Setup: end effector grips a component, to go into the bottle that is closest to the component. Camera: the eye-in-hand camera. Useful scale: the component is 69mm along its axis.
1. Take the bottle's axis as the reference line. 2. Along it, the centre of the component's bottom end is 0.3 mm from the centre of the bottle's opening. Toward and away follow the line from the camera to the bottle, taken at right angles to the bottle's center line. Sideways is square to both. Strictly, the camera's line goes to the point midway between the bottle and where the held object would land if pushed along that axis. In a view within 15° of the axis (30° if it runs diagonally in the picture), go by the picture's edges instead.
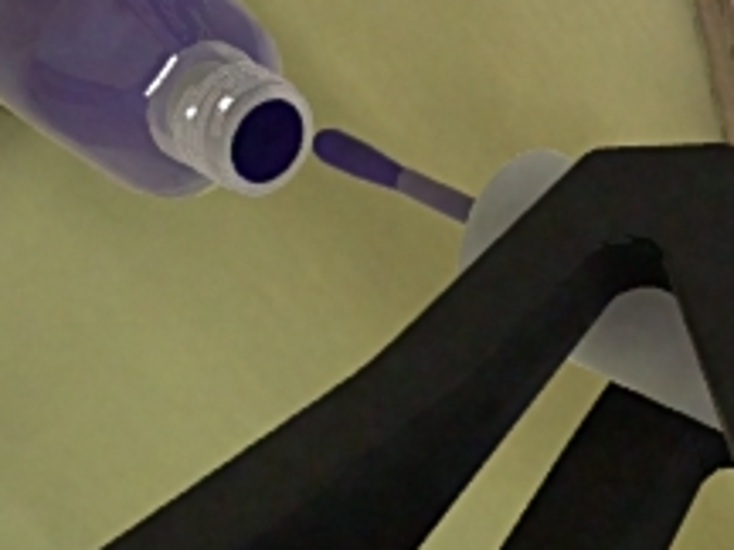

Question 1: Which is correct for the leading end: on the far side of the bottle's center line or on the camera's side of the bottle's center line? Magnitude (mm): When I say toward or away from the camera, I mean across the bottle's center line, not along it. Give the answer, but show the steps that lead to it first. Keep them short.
Leading end at (321, 141), bottle at (268, 141)
Gap along the axis ≈ 0.3 mm
Pushed straight in, it lands at (319, 140)
Its miss has a component of 44.1 px away from the camera
Scale that way ≈ 7.2 px/mm
Offset = 44.1 / 7.2 = 6.1 mm
Final answer: 6.1 mm to the far side
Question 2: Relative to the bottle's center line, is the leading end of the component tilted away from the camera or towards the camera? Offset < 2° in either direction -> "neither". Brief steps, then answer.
Leading end at (321, 141)
30 mm back along its center line: (538, 243)
If it were straight, that would be at (510, 252)
The difference has a component of 21.7 px away from the camera
At about 7.22 px/mm, that's 21.7 / 7.22 = 3.0 mm
Its tail end leans asin(3.0 / 30) = 6° that way, so its leading end points towards the camera
Final answer: towards
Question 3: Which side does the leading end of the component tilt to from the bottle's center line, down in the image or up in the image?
down
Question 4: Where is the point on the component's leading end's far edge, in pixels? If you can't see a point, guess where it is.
(332, 148)
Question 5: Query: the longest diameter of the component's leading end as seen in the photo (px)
38
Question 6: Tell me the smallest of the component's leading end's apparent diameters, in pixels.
25
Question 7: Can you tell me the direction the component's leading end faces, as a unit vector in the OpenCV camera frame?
[-0.66, -0.20, 0.72]
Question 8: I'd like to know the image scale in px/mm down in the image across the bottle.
9.8
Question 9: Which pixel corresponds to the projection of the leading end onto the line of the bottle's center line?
(269, 142)
